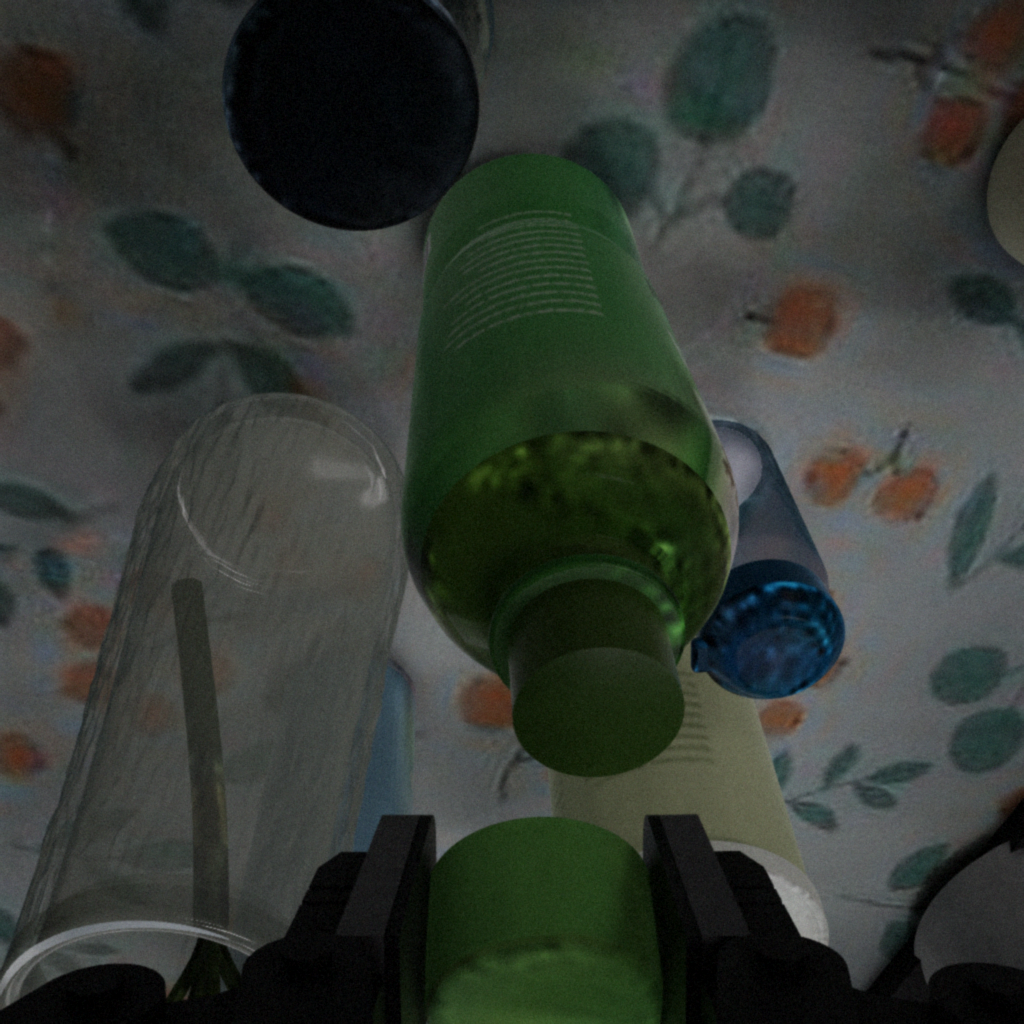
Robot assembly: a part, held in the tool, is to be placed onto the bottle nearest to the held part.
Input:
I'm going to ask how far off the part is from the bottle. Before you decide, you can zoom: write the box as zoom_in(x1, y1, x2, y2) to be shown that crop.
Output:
zoom_in(220, 414, 830, 1024)
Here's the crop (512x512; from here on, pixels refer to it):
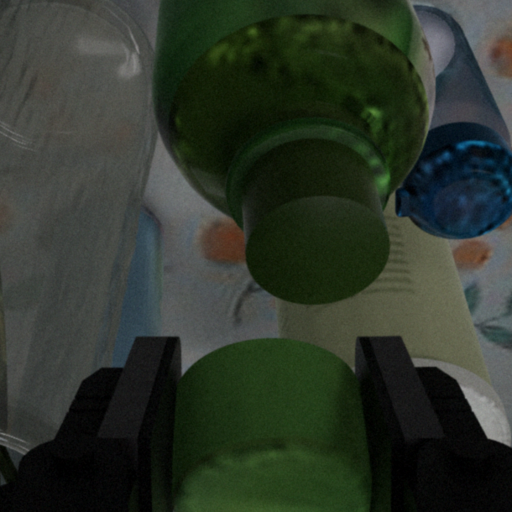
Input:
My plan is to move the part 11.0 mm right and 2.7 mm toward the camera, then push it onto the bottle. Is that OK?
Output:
Yes. It's already straight, so go ahead.
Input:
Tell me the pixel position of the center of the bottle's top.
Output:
(317, 252)
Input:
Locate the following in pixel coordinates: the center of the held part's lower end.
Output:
(267, 400)
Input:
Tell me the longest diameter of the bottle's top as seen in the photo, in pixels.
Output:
145
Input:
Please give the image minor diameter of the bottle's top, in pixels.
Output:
107
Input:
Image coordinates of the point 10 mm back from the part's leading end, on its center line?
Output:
(270, 457)
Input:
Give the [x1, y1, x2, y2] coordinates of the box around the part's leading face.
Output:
[173, 336, 360, 457]
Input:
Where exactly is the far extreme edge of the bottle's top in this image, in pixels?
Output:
(322, 305)
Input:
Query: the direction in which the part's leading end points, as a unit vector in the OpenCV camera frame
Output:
[-0.03, -0.56, 0.83]
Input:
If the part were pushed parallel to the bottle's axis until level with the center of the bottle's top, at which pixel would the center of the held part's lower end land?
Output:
(258, 270)
